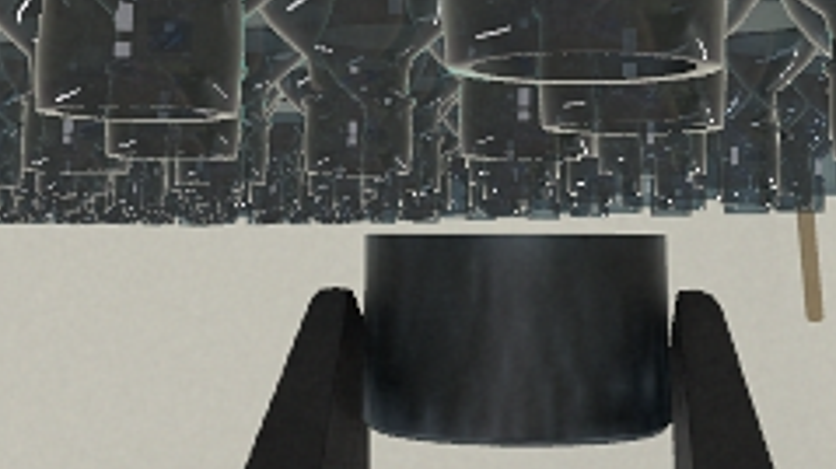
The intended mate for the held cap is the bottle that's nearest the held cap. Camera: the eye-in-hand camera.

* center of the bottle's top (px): (583, 68)
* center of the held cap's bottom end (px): (514, 234)
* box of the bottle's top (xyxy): [444, 50, 724, 83]
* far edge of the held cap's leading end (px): (518, 235)
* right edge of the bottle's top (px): (724, 68)
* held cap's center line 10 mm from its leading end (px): (515, 345)
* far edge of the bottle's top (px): (580, 84)
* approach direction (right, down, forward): [0.01, -0.98, 0.21]
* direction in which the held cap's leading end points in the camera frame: [0.00, -0.98, 0.21]
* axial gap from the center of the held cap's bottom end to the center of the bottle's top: 14.4 mm
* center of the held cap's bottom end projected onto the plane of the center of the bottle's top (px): (514, 80)
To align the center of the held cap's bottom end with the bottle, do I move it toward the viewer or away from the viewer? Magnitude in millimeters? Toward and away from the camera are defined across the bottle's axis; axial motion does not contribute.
Can't tell exactly from this view: probably between 12.0 mm toward and 1.0 mm toward. I'd look again from closer, or from another side.
